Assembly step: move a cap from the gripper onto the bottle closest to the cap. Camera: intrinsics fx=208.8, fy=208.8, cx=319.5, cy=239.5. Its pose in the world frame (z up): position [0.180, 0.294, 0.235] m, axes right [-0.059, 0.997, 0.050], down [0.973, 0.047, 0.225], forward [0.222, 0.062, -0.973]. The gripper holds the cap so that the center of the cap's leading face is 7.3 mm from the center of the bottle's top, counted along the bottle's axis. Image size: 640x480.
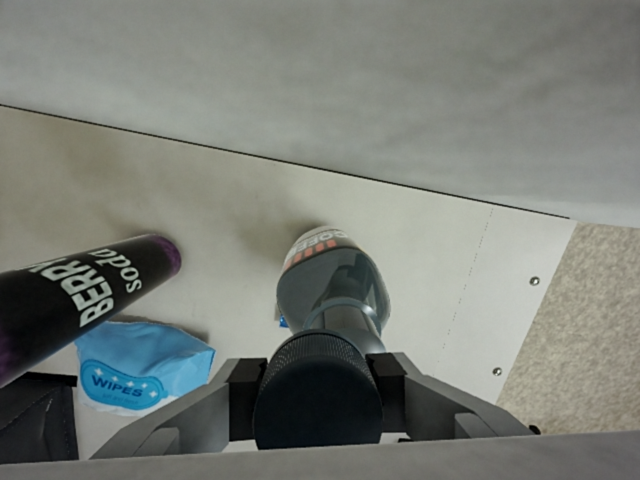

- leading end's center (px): [317, 380]

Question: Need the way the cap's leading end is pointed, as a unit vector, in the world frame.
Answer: [0.23, 0.02, -0.97]

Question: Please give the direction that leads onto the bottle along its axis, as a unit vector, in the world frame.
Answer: [0.00, 0.00, -1.00]
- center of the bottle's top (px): [348, 362]

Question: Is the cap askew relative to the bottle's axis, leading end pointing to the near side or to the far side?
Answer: far side

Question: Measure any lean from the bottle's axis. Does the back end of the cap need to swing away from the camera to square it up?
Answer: Yes
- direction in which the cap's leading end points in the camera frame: [-0.04, 0.01, 1.00]

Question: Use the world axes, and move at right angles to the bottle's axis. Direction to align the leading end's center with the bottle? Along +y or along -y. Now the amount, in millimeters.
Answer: 13.1 mm +y
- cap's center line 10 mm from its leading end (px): [318, 401]

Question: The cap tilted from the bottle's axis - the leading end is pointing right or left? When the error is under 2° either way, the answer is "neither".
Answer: neither
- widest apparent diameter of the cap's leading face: 106 px
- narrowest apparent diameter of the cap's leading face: 102 px
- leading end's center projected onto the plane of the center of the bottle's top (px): [316, 365]
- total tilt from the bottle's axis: 14°
